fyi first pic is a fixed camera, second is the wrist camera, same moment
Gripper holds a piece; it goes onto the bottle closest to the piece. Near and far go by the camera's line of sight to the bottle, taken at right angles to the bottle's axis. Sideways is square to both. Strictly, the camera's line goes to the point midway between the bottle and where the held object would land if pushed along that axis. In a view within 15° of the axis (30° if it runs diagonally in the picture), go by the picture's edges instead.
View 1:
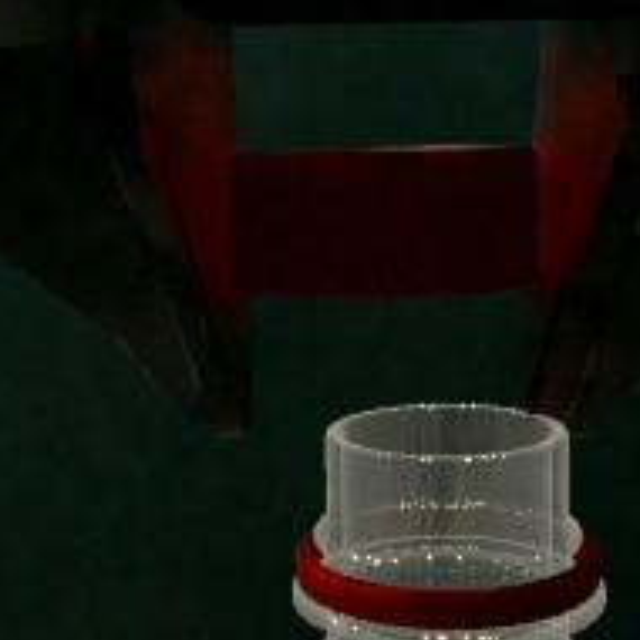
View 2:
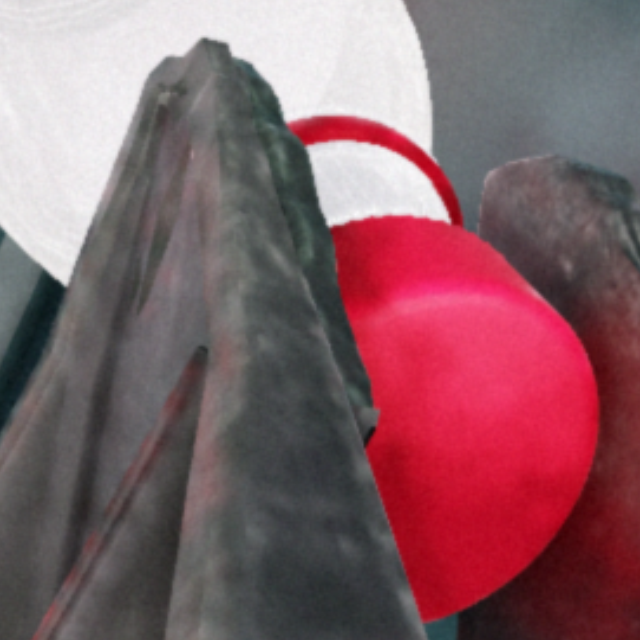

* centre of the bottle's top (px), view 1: (445, 428)
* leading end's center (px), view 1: (383, 281)
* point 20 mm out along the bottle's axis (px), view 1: (443, 234)
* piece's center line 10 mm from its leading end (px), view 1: (381, 182)
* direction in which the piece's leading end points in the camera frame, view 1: [0.03, 0.99, 0.14]
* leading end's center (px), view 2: (369, 385)
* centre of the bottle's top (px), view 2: (366, 325)
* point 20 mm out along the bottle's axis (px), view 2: (447, 432)
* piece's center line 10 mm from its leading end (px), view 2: (413, 444)
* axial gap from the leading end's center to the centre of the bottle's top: 15.3 mm
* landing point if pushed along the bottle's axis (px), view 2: (313, 305)
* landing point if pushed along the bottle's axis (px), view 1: (386, 427)

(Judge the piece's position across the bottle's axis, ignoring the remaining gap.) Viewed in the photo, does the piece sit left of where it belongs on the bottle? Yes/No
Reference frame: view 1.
Yes

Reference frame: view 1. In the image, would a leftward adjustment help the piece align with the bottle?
No
